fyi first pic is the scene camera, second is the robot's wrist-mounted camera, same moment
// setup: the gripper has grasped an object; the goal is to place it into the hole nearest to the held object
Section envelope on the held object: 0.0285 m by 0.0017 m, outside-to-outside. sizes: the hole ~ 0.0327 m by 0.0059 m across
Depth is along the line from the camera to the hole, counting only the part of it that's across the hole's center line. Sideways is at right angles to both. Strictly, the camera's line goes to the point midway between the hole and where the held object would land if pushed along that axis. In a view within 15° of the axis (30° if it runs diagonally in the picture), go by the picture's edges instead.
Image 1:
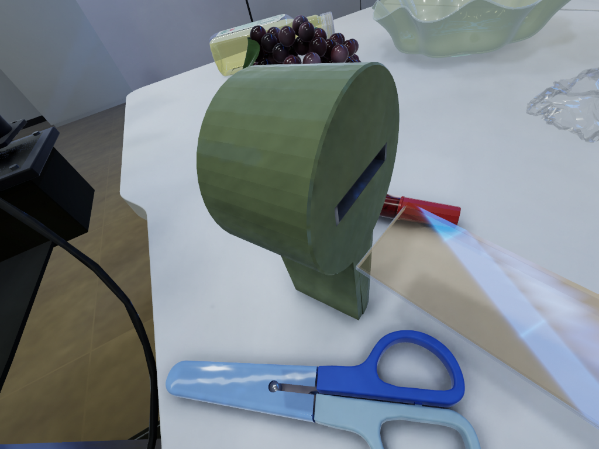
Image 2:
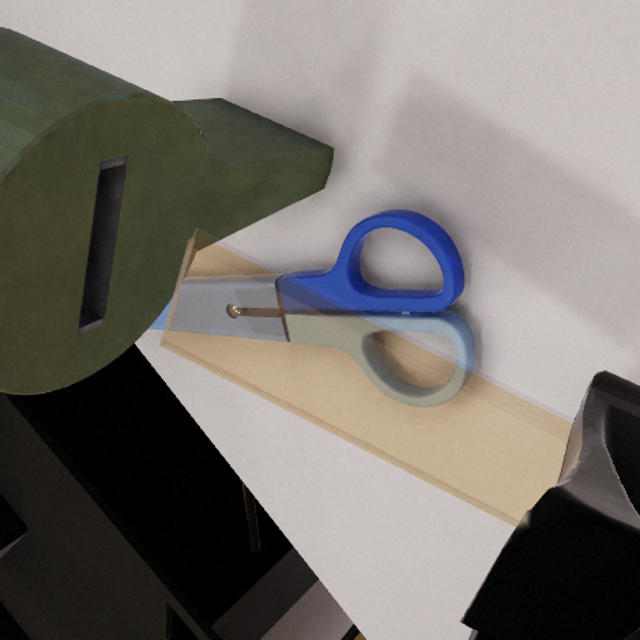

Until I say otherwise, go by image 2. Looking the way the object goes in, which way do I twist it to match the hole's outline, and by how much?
Clockwise, 4°
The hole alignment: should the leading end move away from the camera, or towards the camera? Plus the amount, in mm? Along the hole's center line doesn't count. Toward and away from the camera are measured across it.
Towards, 13 mm
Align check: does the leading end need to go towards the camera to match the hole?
Yes
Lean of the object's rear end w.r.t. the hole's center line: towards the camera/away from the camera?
Away
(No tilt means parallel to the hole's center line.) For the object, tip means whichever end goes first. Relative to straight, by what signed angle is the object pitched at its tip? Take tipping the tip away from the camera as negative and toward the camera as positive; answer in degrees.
+13°
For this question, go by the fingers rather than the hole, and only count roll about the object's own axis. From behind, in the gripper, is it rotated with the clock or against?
against
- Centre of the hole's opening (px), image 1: (364, 180)
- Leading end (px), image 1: (383, 232)
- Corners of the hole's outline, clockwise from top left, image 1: (385, 144), (384, 160), (338, 222), (337, 205)
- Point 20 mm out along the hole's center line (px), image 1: (437, 195)
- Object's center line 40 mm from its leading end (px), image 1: (542, 322)
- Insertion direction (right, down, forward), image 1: [-0.82, -0.28, 0.50]
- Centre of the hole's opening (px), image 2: (102, 247)
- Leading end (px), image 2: (176, 288)
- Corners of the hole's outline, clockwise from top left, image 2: (100, 169), (125, 163), (103, 317), (79, 328)
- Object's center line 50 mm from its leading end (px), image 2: (404, 404)
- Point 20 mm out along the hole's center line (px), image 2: (188, 292)
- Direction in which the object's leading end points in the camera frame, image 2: [-0.89, -0.45, 0.04]
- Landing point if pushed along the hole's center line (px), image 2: (139, 268)
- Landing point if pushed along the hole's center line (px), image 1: (353, 223)
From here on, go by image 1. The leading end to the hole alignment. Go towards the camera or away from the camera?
Towards
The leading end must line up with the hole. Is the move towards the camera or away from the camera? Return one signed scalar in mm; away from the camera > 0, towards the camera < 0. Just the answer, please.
-1
